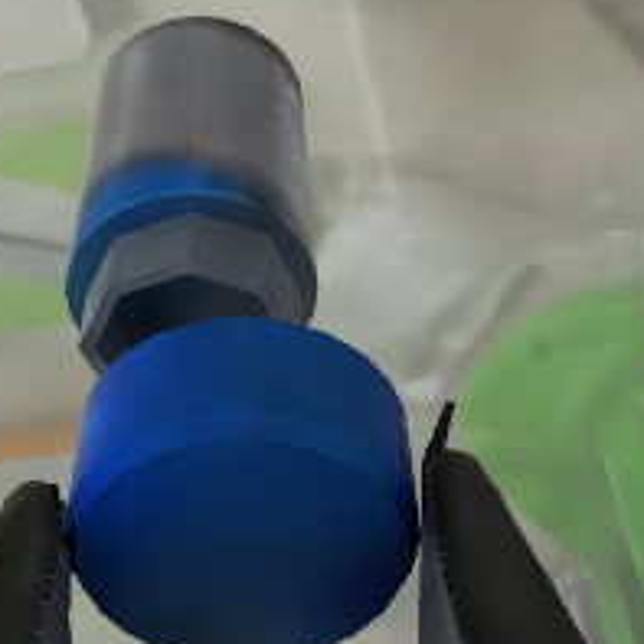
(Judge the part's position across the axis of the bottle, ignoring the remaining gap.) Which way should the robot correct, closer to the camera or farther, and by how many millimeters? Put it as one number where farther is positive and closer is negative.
+8.1 mm
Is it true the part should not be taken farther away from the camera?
No
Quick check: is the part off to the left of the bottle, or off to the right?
It's off to the right.
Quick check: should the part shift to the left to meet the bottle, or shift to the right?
It should shift to the left.
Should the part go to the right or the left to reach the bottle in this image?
The left
